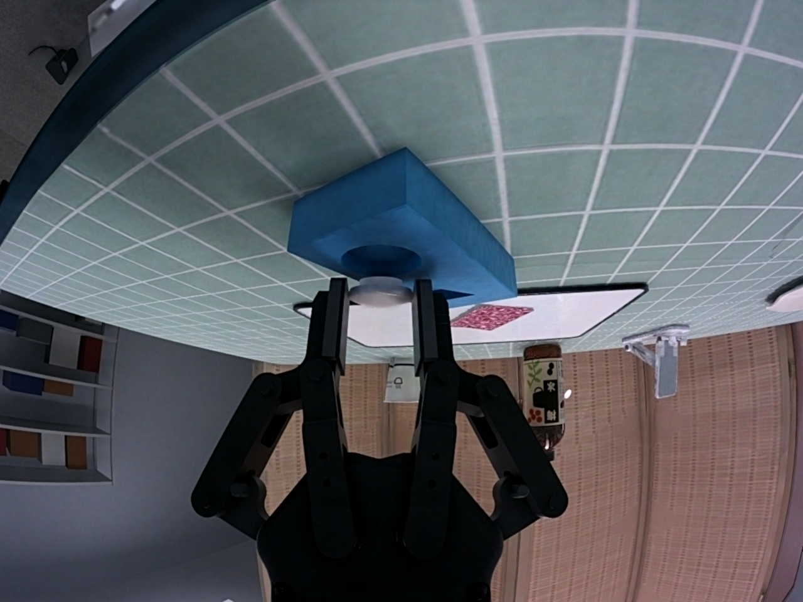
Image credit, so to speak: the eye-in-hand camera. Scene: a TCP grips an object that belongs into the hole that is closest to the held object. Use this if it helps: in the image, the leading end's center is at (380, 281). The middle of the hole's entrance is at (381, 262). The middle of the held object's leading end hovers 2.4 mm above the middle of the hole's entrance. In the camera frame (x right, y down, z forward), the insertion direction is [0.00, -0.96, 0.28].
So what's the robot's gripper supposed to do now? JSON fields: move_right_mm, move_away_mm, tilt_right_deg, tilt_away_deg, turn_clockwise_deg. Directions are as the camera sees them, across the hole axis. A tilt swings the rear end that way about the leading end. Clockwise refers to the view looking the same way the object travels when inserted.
{"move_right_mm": 0.0, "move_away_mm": -16.6, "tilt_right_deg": 0, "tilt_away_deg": -7, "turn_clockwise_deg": 0}
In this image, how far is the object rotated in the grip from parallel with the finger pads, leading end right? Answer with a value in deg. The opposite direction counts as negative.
0
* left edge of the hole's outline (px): (340, 261)
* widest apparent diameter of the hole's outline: 81 px
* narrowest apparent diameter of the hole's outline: 31 px
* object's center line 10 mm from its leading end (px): (380, 303)
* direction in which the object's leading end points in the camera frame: [0.00, -0.99, 0.15]
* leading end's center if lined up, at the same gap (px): (381, 267)
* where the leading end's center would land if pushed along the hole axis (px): (380, 276)
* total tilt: 8°
